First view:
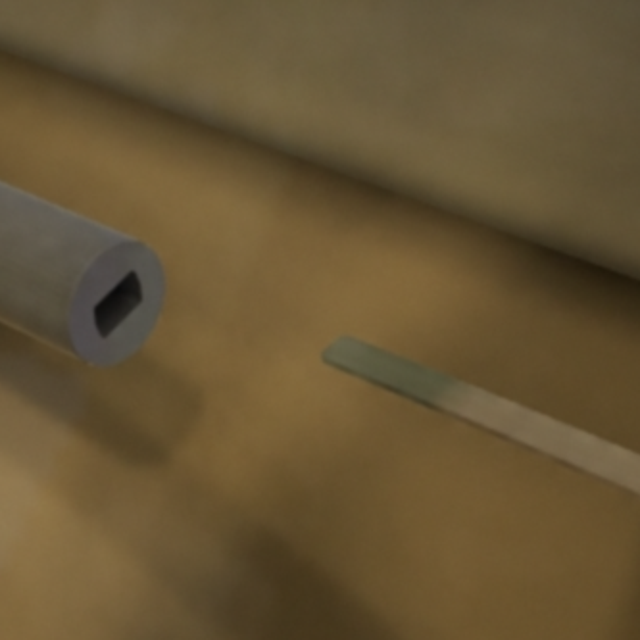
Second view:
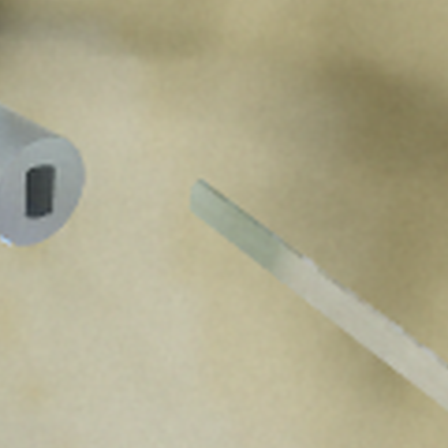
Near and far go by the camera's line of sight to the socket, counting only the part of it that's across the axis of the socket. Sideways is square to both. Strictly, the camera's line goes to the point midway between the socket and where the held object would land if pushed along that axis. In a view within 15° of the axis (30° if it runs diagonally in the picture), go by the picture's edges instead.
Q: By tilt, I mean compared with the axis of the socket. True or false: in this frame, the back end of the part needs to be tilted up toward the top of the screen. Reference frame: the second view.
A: True

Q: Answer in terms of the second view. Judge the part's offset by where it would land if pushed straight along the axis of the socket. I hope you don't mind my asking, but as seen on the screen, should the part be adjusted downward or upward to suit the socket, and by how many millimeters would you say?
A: Downward, 9.7 mm

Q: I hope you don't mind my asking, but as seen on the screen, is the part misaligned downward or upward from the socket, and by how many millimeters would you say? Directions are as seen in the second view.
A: Upward, 9.7 mm

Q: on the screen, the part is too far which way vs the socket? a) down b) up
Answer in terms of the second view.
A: b

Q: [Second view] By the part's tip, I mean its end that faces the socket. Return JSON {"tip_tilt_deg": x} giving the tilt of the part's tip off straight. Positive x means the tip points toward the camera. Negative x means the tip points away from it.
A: {"tip_tilt_deg": -2.1}
